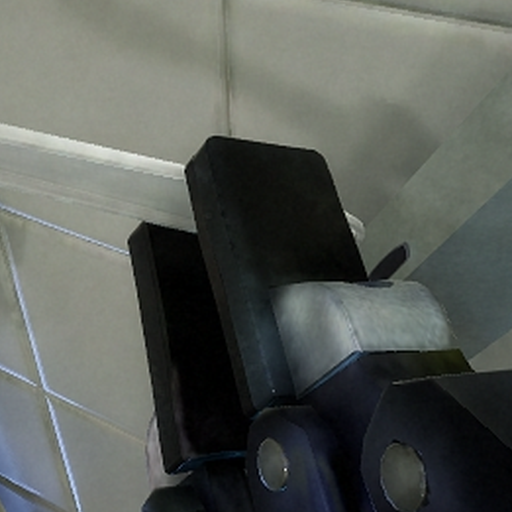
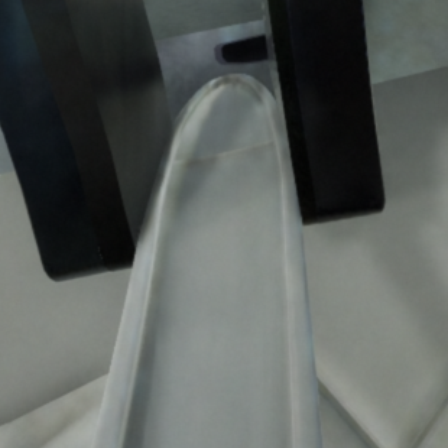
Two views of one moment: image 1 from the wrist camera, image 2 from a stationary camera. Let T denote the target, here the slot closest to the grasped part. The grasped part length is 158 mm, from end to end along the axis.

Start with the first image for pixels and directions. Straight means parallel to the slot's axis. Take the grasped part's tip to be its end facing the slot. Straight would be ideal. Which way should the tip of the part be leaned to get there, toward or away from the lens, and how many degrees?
Toward the lens, 7°
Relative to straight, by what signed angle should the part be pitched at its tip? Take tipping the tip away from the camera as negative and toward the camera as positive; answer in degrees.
+7°
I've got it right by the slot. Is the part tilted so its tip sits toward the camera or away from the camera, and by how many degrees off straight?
Tip away from the camera, 7°
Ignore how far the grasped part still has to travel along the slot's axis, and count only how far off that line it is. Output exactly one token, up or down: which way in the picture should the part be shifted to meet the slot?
down
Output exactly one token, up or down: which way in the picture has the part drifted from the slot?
up
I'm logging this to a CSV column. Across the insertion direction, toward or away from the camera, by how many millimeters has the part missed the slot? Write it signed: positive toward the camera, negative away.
5.4
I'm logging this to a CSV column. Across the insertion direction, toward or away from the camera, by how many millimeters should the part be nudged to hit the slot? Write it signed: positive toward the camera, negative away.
-5.4
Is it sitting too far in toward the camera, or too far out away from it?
Too far in toward the camera
